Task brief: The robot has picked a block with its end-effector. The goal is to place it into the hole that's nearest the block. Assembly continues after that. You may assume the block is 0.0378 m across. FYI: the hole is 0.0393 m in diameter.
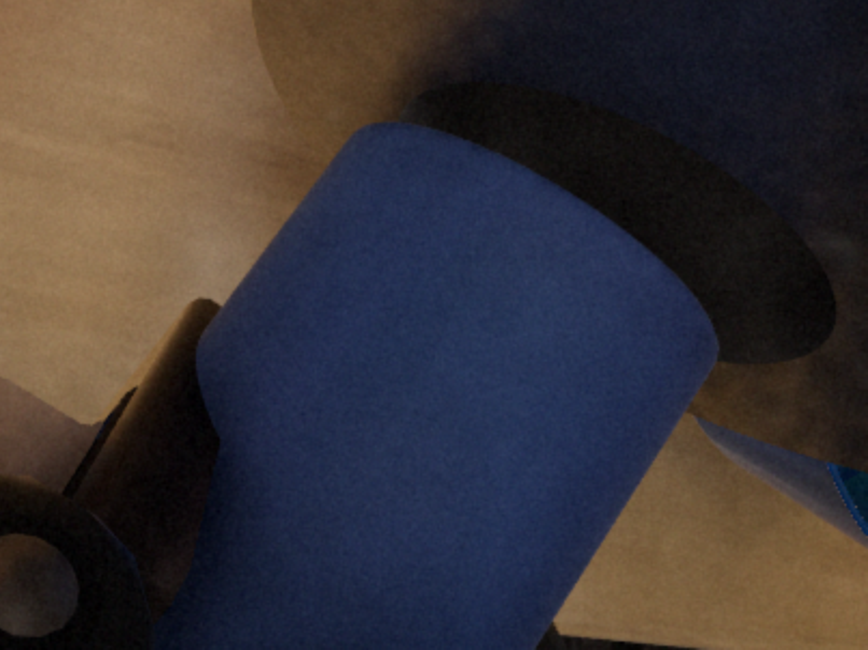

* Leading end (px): [513, 244]
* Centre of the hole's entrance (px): [573, 236]
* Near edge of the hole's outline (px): [656, 131]
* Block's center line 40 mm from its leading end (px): [264, 602]
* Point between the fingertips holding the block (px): [290, 468]
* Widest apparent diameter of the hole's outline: 482 px
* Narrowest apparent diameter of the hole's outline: 199 px
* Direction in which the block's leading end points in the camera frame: [0.59, -0.80, 0.11]
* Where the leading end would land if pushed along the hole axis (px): [529, 221]
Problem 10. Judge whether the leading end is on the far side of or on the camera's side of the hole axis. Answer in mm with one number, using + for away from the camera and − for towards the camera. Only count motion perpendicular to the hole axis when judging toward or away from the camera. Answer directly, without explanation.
1.9
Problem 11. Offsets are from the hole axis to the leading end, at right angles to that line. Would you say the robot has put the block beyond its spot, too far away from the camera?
Yes
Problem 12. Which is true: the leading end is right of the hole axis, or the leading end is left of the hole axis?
Left
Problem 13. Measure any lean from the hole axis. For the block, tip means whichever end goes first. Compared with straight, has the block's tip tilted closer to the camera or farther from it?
Closer to the camera.
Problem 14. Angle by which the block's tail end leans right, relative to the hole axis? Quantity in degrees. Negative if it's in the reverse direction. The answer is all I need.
-1
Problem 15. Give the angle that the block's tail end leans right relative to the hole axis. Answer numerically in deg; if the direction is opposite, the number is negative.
-1
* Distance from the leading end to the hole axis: 4.5 mm
